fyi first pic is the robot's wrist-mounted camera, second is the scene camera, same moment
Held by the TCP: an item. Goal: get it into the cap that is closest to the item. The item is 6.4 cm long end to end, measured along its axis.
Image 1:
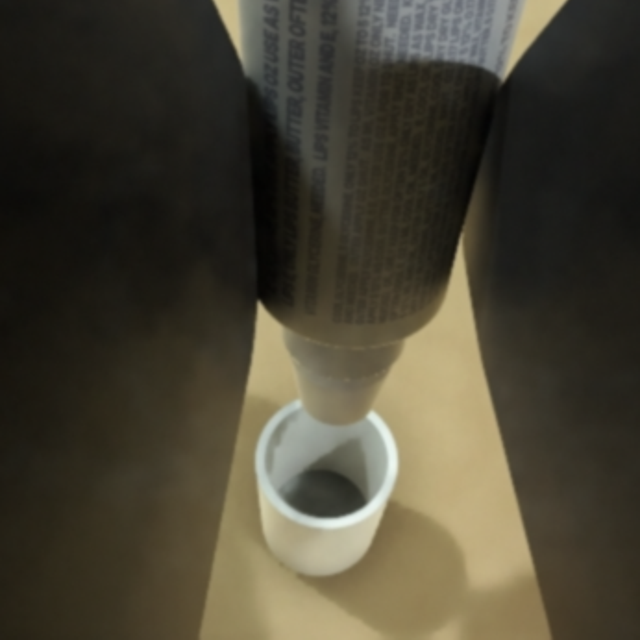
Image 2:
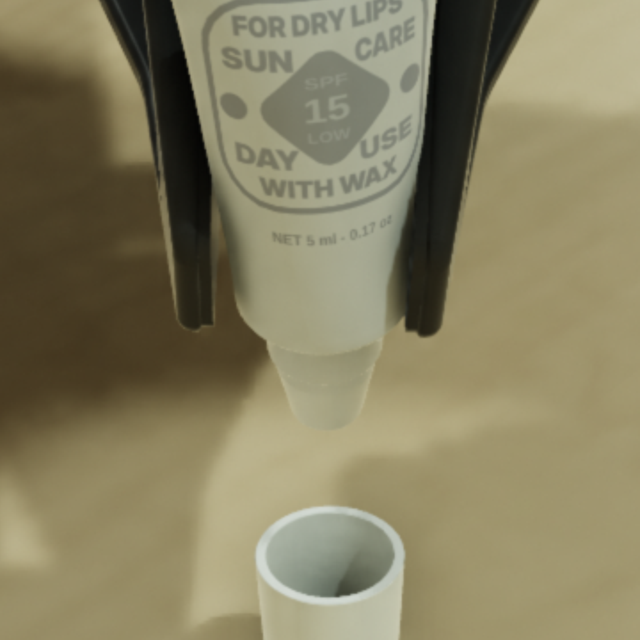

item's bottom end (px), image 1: (336, 399)
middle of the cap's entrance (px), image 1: (327, 458)
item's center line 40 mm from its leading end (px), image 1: (382, 8)
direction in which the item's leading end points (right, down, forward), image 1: [-0.09, 0.73, 0.67]
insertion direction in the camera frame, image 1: [-0.09, 0.57, 0.82]
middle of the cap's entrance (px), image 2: (329, 553)
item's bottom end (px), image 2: (327, 407)
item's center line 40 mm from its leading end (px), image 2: (312, 70)
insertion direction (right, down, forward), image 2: [0.03, 0.78, 0.62]
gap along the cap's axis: 17.2 mm
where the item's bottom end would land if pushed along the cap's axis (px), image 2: (331, 543)
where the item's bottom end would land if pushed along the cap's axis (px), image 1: (325, 472)
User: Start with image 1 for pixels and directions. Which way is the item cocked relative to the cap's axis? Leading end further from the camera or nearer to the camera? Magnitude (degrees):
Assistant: nearer, 12°
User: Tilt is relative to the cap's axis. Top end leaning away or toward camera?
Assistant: away
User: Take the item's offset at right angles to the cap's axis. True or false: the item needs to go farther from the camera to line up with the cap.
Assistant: True
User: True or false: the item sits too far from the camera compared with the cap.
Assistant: False
